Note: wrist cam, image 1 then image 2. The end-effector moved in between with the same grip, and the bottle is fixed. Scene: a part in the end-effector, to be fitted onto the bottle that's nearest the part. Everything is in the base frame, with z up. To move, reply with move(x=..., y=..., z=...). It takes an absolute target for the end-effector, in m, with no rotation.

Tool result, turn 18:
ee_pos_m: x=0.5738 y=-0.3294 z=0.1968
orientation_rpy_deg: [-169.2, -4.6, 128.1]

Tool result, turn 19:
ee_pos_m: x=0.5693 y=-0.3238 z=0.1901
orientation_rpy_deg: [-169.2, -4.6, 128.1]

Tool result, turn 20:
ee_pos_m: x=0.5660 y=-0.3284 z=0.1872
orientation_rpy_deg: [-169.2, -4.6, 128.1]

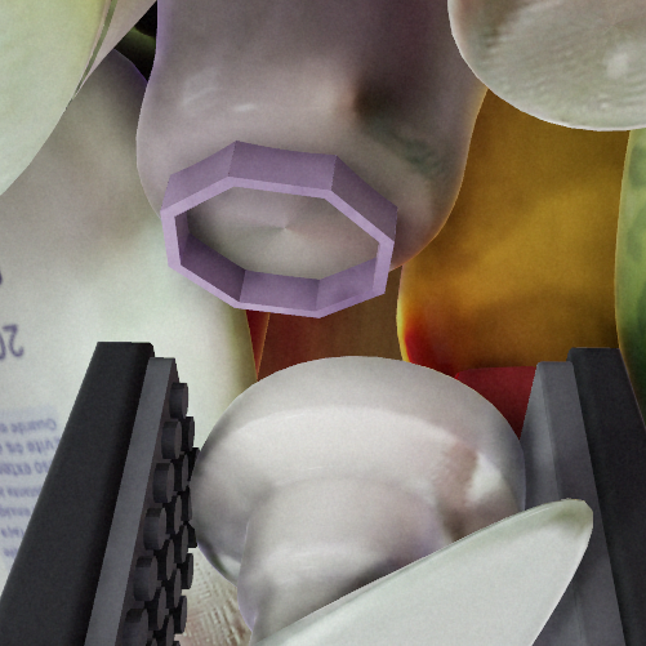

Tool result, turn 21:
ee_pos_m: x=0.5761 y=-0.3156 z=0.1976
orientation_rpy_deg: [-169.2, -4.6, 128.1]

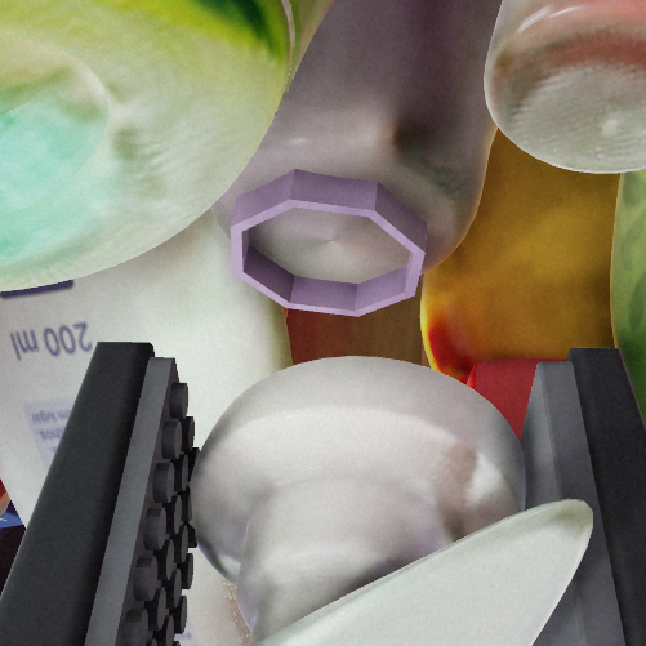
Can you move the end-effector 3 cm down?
move(x=0.5761, y=-0.3156, z=0.1676)
